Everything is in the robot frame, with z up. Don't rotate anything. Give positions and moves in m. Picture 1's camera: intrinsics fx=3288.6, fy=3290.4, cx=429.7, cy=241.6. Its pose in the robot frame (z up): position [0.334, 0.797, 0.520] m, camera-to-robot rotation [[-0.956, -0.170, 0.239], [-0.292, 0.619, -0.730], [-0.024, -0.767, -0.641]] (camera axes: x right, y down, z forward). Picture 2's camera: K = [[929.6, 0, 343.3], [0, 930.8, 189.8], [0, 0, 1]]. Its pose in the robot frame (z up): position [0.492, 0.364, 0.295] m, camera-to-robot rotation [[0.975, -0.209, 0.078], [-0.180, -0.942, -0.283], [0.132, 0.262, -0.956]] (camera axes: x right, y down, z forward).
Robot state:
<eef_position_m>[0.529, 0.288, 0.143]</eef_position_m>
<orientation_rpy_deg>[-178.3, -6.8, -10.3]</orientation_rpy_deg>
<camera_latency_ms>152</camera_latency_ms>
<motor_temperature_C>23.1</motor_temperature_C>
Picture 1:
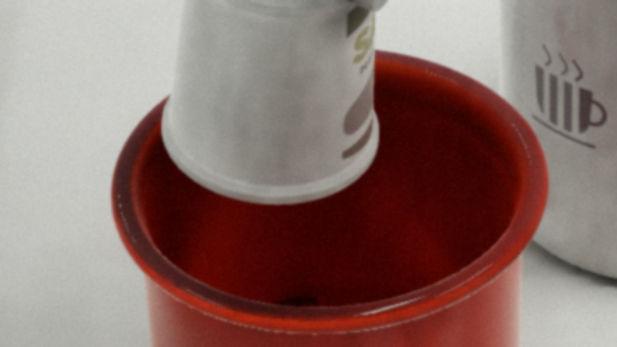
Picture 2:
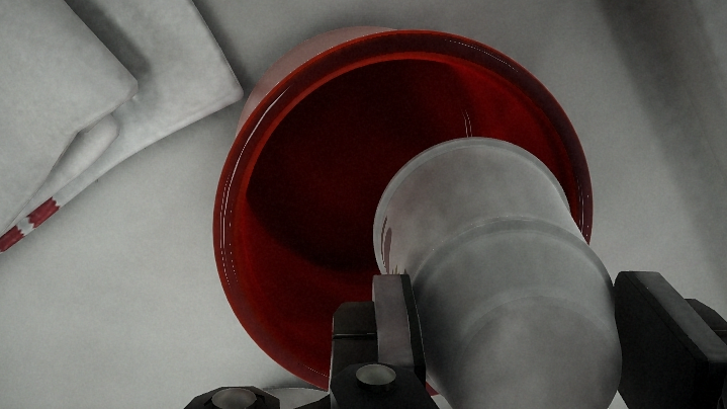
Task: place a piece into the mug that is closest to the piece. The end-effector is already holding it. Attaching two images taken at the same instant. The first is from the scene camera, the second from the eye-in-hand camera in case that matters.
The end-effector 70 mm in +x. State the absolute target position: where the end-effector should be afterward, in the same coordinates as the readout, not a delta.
[0.599, 0.288, 0.143]

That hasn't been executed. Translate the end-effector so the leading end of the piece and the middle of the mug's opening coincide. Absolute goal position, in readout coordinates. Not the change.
[0.515, 0.290, 0.136]
